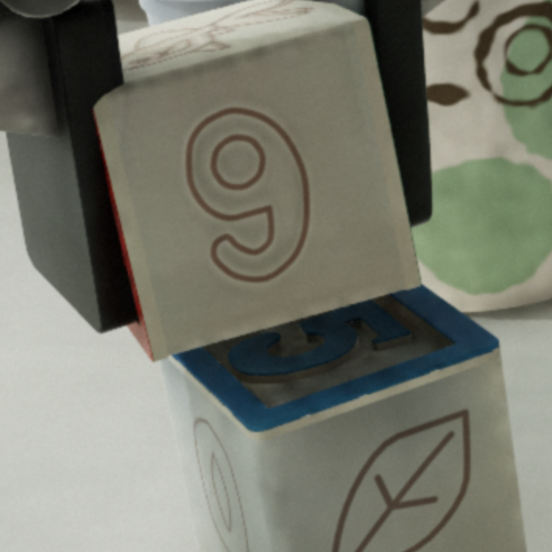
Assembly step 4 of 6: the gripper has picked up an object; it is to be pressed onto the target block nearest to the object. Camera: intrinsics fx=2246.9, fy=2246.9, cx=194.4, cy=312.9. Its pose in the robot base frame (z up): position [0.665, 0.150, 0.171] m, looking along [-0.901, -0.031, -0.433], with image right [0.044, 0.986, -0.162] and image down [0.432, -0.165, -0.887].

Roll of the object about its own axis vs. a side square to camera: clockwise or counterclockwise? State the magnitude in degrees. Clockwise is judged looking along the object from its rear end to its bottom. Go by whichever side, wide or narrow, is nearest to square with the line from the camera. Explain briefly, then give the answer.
Across its bottom, its midline runs from [128, 329] to [383, 257]
Square to the camera, that would run from [126, 322] to [388, 262]
So it's rolled about 10° counterclockwise
So: counterclockwise, 10°

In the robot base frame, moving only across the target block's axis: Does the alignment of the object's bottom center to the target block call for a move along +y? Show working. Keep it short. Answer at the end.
Move right ≈ 6.2 mm, along [0.01, 1.00, 0.00]
Move to the far side ≈ -5.1 mm, along [-1.00, 0.01, 0.00]
y: 6.2 × 1.0 + -5.1 × 0.01 = 6.1 mm
So: yes

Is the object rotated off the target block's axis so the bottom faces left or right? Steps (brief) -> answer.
Bottom at [256, 292]
20 mm back along its center line: [217, 121]
If it were straight, that would be at [228, 127]
The difference has a component of 10.3 px left
At about 9.23 px/mm, that's 10.3 / 9.23 = 1.1 mm
Its rear end leans asin(1.1 / 20) = 3° that way, so its bottom points right
So: right

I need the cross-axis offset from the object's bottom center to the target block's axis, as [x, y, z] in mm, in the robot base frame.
[5.1, 6.2, 0.0]

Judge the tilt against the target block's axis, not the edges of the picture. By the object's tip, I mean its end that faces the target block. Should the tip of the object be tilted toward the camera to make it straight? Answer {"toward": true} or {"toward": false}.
{"toward": false}

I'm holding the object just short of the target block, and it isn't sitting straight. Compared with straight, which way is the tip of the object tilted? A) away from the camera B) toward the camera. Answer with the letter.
B

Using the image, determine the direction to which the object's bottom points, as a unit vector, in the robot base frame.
[0.15, 0.05, -0.99]

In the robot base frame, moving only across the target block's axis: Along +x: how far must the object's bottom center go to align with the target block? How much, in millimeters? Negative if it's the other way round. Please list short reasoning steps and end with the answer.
Move right ≈ 6.2 mm, along [0.01, 1.00, 0.00]
Move to the far side ≈ -5.1 mm, along [-1.00, 0.01, 0.00]
x: 6.2 × 0.01 + -5.1 × -1.0 = 5.2 mm
So: 5.2

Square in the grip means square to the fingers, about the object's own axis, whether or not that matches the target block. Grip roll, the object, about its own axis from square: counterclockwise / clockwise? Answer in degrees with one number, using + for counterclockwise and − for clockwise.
-12

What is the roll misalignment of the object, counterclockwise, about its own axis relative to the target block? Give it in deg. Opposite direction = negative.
-8

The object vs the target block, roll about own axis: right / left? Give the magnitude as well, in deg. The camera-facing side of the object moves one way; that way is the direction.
left, 8°

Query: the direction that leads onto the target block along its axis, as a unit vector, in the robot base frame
[0.00, 0.00, -1.00]

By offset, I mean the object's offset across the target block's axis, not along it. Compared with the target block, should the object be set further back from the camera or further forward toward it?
Further forward
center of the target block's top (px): [320, 334]
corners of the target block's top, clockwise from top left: [148, 329], [382, 251], [505, 341], [250, 430]
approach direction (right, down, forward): [0.16, 0.89, 0.43]
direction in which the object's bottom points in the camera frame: [0.22, 0.93, 0.29]
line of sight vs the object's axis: 73°
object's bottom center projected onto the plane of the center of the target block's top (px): [262, 324]
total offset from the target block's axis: 8.0 mm
